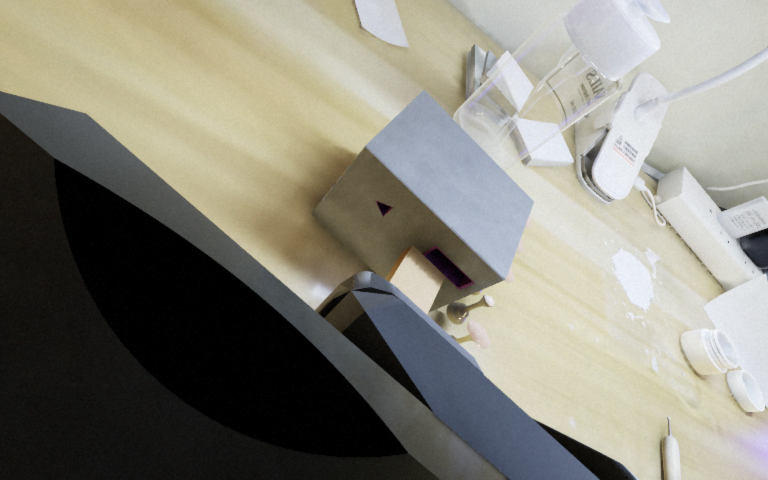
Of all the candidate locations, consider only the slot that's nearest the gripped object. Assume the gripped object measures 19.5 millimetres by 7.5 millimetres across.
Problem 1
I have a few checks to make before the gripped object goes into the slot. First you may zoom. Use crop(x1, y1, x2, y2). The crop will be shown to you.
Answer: crop(360, 200, 500, 340)
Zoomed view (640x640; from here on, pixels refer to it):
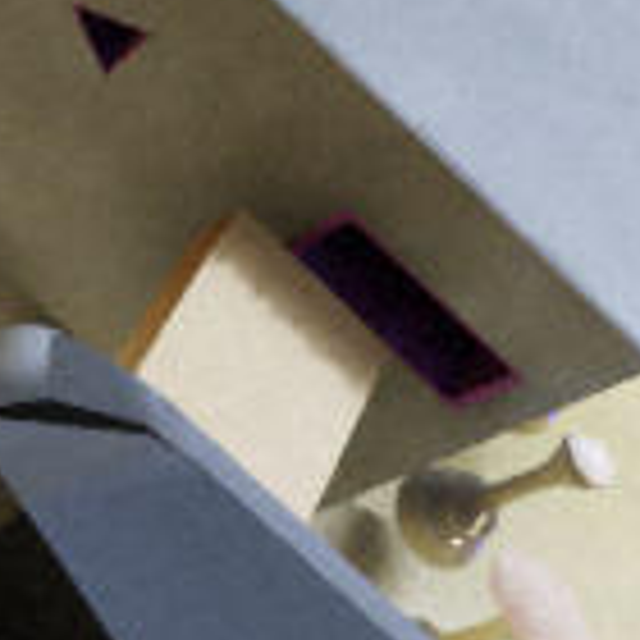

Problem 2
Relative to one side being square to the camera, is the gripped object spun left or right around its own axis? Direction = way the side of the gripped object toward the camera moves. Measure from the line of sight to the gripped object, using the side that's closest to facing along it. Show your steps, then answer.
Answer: Across its leading end, its midline runs from [215, 219] to [367, 362]
Square to the camera, that would run from [198, 239] to [387, 344]
So it's rolled about 21° right
Answer: right

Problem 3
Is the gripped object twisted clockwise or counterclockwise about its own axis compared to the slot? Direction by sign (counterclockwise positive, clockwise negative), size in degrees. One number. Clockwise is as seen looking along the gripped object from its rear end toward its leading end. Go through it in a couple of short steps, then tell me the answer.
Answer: Across its leading end, its midline runs from [215, 219] to [367, 362]
Matched to the slot, that would run from [215, 219] to [367, 362]
So it's rolled about 0°
Answer: 0

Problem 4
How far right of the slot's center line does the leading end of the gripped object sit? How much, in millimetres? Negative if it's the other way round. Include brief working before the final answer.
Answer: Leading end at [292, 291], slot at [402, 313]
Gap along the axis ≈ 2.7 mm
Pushed straight in, it lands at [303, 272]
Its miss has a component of 106.0 px left
Scale that way ≈ 11.1 px/mm
Offset = 106.0 / 11.1 = 9.5 mm
Answer: -9.5

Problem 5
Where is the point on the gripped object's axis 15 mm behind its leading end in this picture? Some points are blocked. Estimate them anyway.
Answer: [230, 403]

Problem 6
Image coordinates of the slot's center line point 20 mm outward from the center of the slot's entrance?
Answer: [318, 474]

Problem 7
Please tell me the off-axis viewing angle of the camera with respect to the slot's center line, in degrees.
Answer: 49°

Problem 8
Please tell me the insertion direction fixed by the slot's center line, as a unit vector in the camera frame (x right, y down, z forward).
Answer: [0.46, -0.62, 0.64]

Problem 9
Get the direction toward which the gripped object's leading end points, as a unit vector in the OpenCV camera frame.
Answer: [0.42, -0.59, 0.69]

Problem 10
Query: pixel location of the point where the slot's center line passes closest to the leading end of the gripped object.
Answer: [391, 333]
